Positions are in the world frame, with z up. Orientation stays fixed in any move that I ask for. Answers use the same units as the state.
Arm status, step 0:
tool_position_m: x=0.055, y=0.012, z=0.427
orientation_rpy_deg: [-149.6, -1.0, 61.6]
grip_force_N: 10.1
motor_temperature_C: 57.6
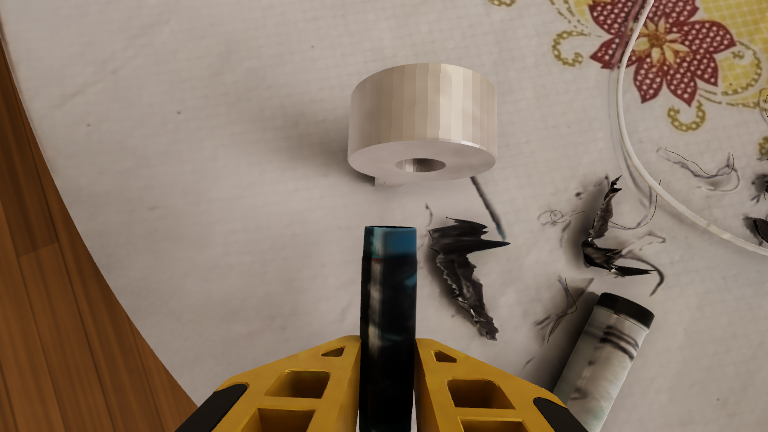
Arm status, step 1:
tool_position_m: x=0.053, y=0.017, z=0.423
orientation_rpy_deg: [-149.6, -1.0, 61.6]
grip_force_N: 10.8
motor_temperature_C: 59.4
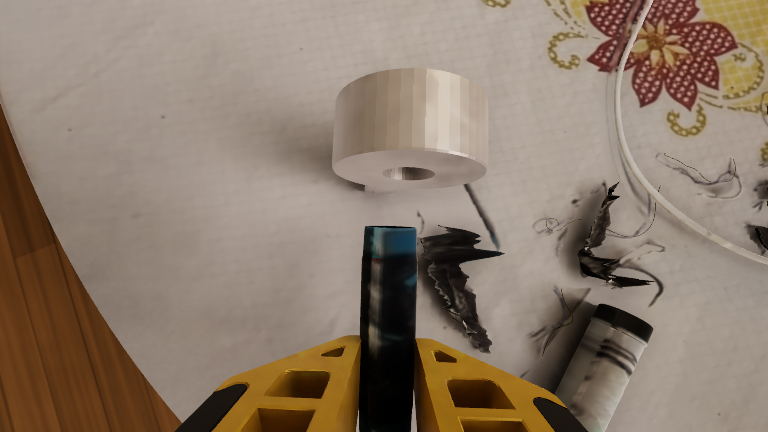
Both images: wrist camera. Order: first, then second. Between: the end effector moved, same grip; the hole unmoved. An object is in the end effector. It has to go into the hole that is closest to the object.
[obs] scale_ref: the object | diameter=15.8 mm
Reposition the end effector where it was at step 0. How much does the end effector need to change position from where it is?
x=0.002, y=-0.005, z=0.004
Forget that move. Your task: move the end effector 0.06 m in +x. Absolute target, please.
x=0.113, y=0.017, z=0.423
